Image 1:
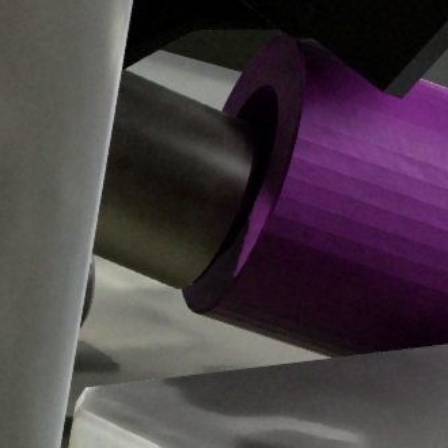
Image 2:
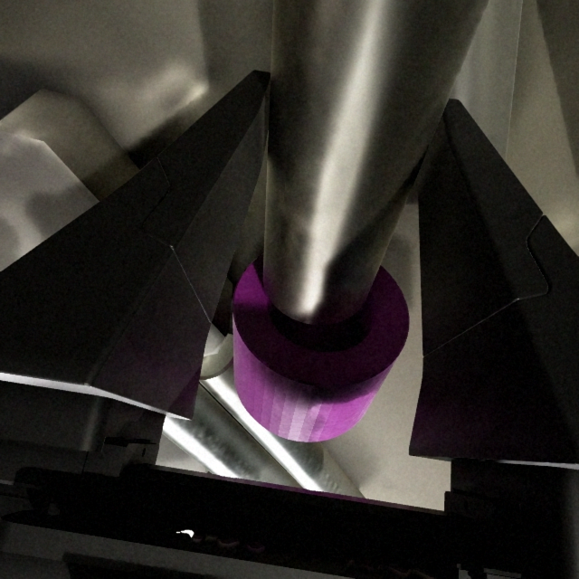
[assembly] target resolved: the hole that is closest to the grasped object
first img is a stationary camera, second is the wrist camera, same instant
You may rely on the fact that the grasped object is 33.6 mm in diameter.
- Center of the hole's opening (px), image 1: x=239, y=171
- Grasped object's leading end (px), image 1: x=215, y=207
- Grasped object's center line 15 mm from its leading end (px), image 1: x=144, y=177
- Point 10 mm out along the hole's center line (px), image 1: x=190, y=154
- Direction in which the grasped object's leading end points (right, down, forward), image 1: [0.89, 0.38, 0.26]
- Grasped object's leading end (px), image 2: x=315, y=280
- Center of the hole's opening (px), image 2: x=322, y=303
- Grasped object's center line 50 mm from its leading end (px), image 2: x=343, y=154
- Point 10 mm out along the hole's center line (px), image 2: x=327, y=283
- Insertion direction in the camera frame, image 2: [-0.09, 0.61, 0.79]
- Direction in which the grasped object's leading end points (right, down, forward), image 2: [-0.07, 0.54, 0.84]
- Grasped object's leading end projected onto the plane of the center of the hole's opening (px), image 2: x=315, y=284
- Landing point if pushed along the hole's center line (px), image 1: x=226, y=211
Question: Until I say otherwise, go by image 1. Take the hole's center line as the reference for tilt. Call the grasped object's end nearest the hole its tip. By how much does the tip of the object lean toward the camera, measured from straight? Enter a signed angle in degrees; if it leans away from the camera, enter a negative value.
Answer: -2°
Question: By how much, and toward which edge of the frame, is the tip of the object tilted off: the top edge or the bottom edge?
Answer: 4° toward the bottom edge
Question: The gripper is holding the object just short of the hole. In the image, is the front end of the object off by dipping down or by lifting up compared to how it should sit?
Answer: down
